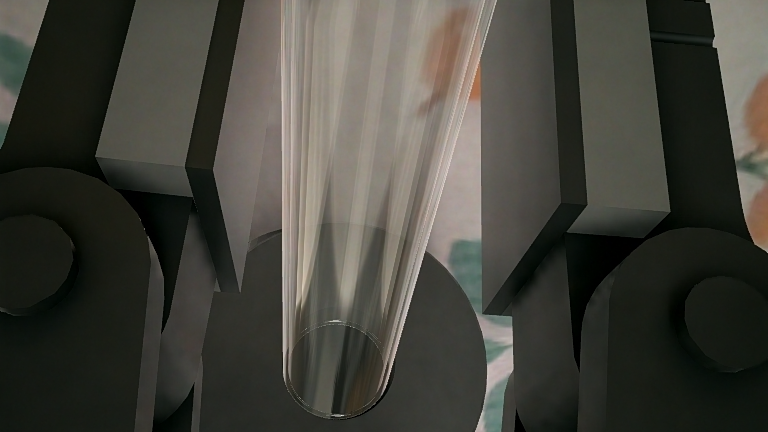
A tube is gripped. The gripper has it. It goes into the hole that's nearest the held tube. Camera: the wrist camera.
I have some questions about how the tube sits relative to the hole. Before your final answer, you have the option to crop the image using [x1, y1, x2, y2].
[140, 42, 530, 432]
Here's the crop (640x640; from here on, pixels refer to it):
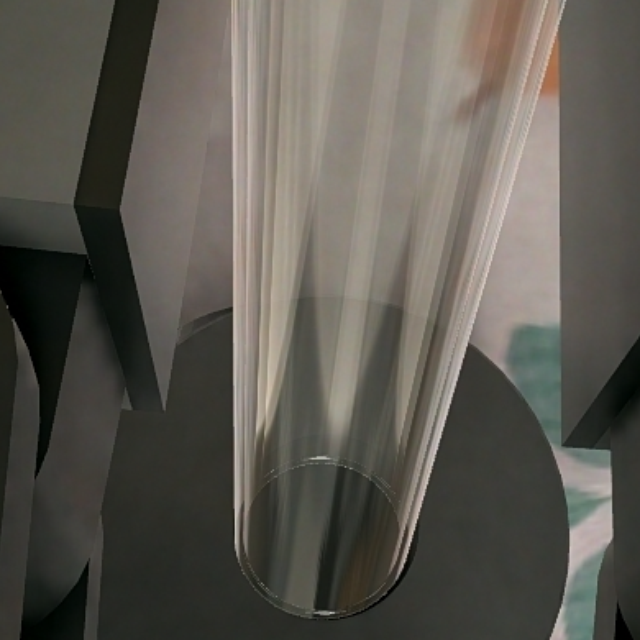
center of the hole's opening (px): (326, 524)
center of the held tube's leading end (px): (322, 535)
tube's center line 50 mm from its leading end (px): (355, 292)
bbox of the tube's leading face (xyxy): [235, 457, 408, 620]
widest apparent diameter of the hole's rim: 186 px
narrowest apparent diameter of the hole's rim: 185 px
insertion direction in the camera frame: [-0.09, 0.35, 0.93]
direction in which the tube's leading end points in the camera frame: [-0.10, 0.55, 0.83]
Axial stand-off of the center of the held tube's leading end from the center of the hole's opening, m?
Unclear from nearly end-on: probably 0.0000 to 0.0160 m. A look from the side would settle it.
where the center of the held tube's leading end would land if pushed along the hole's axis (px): (320, 542)
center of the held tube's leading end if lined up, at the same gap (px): (328, 517)
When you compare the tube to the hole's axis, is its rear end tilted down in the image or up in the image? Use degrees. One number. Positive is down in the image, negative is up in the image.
-12.8
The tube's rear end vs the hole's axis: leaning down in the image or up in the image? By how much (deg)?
up, 12.8°
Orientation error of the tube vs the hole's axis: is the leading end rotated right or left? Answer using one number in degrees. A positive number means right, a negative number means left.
-0.7
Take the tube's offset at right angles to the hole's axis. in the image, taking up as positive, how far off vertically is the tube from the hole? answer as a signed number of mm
-2.0 mm
